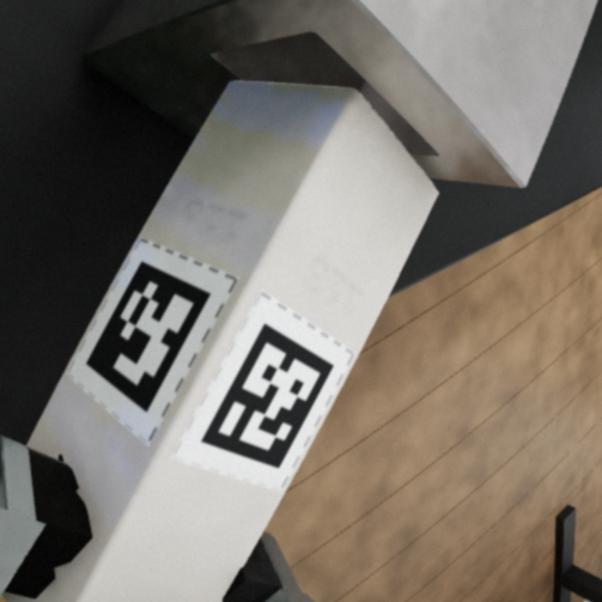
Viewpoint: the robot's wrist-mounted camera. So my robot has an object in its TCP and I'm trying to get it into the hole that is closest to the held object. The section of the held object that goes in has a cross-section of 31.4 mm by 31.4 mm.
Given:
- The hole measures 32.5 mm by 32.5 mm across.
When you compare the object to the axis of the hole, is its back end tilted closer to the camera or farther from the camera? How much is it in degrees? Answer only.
0°
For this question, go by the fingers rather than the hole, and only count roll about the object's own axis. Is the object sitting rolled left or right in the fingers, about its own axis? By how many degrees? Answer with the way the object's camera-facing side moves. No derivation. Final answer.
10° right
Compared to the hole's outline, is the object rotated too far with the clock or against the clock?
with
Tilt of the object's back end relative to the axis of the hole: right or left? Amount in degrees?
0°
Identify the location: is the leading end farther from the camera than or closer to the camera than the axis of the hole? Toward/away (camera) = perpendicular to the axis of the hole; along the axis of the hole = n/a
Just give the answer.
farther
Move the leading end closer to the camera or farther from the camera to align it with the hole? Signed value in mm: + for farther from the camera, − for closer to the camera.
-6.1
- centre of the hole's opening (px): (320, 101)
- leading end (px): (336, 133)
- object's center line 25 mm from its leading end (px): (271, 251)
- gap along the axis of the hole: 1.6 mm
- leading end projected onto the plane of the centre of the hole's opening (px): (339, 126)
